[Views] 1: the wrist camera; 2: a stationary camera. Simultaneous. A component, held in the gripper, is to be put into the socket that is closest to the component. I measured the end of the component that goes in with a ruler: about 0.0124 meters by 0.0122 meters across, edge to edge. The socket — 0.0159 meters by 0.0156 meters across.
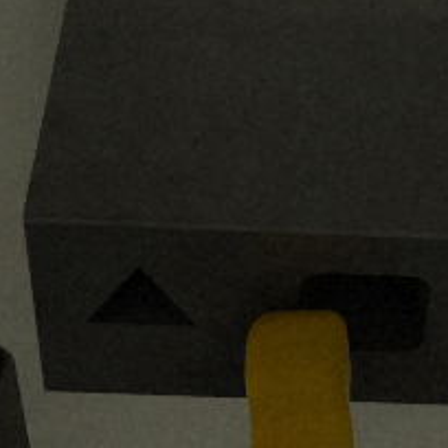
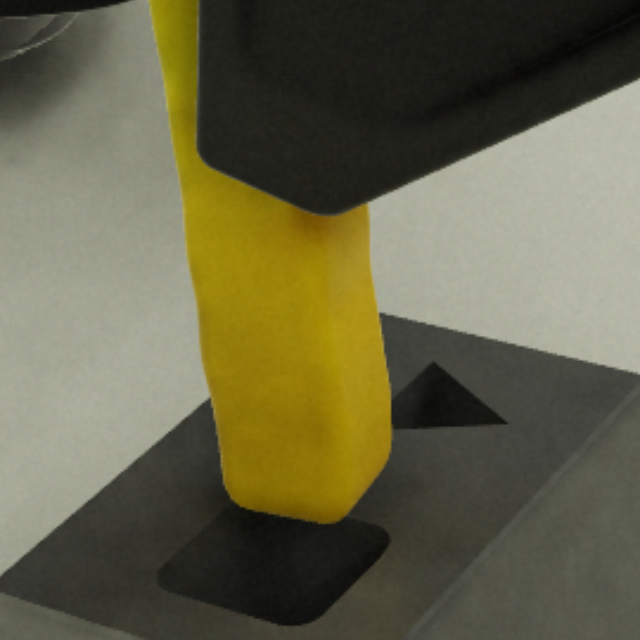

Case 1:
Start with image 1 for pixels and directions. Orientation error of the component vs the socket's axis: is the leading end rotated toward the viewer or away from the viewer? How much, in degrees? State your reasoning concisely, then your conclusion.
Leading end at (301, 329)
10 mm back along its center line: (300, 405)
If it were straight, that would be at (299, 404)
The difference has a component of 0.6 px away from the viewer
At about 4.74 px/mm, that's 0.6 / 4.74 = 0.1 mm
Its tail end leans asin(0.1 / 10) = 1° that way, so its leading end points toward the viewer
Answer: 1° toward
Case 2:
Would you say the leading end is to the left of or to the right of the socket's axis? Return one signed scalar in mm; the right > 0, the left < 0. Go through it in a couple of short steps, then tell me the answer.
Leading end at (301, 329), socket at (362, 313)
Gap along the axis ≈ 1.9 mm
Pushed straight in, it lands at (302, 315)
Its miss has a component of 60.2 px to the left
Scale that way ≈ 8.31 px/mm
Offset = 60.2 / 8.31 = 7.2 mm
Answer: -7.2
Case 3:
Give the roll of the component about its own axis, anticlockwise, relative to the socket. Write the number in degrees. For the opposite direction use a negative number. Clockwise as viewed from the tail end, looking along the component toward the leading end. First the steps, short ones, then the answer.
Across its leading end, its midline runs from (257, 331) to (345, 327)
Matched to the socket, that would run from (257, 328) to (345, 330)
So it's rolled about 7° anticlockwise
Answer: 7
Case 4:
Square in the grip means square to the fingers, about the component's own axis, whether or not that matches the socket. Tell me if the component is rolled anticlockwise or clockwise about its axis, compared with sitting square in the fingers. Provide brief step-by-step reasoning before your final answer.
Across its leading end, its midline runs from (257, 331) to (345, 327)
Square in the fingers, that would run from (257, 329) to (345, 329)
So it's rolled about 5° anticlockwise
Answer: Anticlockwise
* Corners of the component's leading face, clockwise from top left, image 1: (253, 305), (343, 300), (348, 352), (262, 356)
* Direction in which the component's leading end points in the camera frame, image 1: [-0.02, -0.67, 0.74]
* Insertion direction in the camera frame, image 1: [-0.01, -0.66, 0.75]
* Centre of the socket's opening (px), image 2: (274, 558)
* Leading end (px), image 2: (310, 492)
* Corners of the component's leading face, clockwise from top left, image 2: (279, 450), (394, 469), (343, 537), (225, 516)
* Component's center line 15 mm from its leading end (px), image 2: (292, 341)
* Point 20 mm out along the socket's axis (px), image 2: (252, 351)
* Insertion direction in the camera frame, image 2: [0.07, 0.86, 0.51]
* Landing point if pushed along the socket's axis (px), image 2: (312, 511)
